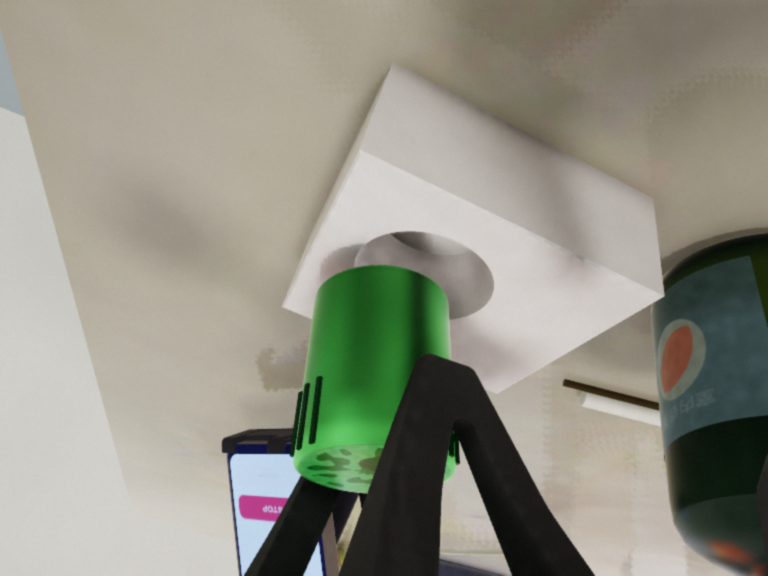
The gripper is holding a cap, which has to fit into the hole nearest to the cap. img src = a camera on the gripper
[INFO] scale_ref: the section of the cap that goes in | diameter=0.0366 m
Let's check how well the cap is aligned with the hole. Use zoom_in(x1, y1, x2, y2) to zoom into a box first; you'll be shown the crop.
zoom_in(160, 130, 530, 500)
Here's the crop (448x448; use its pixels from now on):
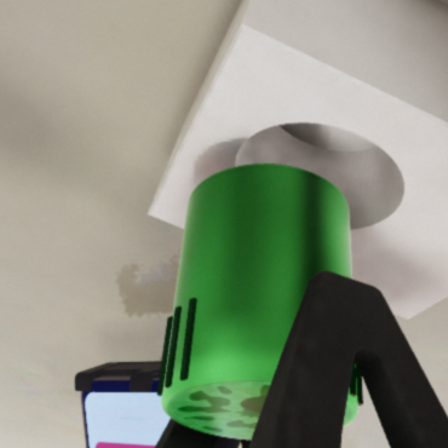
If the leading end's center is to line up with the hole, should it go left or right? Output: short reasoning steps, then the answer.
Leading end at (268, 213), hole at (317, 181)
Gap along the axis ≈ 10.7 mm
Pushed straight in, it lands at (278, 176)
Its miss has a component of 39.9 px left
Scale that way ≈ 4.25 px/mm
Offset = 39.9 / 4.25 = 9.4 mm
So: right
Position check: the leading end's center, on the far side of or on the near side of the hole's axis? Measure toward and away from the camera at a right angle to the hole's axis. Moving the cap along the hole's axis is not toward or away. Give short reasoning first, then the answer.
Leading end at (268, 213), hole at (317, 181)
Gap along the axis ≈ 10.7 mm
Pushed straight in, it lands at (278, 176)
Its miss has a component of 4.4 px to the far side
Scale that way ≈ 2.55 px/mm
Offset = 4.4 / 2.55 = 1.7 mm
So: far side
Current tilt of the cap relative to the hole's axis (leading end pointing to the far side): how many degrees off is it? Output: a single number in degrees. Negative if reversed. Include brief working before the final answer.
If it were straight, the cap would be seen about 57° from end-on
It's seen about 55° from end-on
Its rear end leans 57 - 55 = 2° to the near side, so its leading end points to the far side
So: 2
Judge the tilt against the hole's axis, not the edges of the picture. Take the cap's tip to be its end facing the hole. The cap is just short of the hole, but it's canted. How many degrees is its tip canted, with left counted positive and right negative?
+10°
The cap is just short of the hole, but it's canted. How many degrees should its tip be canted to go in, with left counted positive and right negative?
-10°
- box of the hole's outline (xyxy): [235, 122, 404, 230]
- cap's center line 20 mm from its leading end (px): (264, 292)
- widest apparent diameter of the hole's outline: 171 px
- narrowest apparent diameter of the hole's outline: 104 px
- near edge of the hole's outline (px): (334, 126)
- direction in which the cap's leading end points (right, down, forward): [0.03, -0.80, 0.60]
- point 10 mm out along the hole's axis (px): (310, 216)
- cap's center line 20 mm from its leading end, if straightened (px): (247, 290)
